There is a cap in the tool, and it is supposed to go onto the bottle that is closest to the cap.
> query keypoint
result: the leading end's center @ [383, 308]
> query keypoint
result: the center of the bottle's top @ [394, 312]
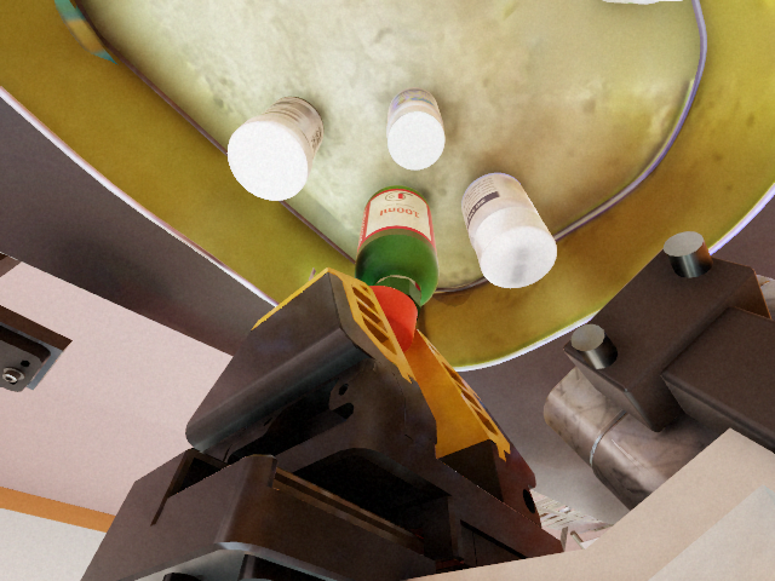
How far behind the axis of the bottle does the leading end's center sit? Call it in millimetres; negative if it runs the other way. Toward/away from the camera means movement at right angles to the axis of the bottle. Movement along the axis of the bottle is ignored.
-6
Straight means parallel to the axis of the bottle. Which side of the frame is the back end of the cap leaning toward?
Left
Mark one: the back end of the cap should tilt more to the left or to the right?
right
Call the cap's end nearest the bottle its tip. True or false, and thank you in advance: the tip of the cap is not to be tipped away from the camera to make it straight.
False
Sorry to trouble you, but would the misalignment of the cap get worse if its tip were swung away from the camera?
No
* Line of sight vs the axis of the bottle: 42.0 degrees
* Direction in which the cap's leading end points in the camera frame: [0.19, -0.71, 0.68]
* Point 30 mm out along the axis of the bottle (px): [393, 367]
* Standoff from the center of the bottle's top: 5 mm
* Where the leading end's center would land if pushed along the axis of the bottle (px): [384, 301]
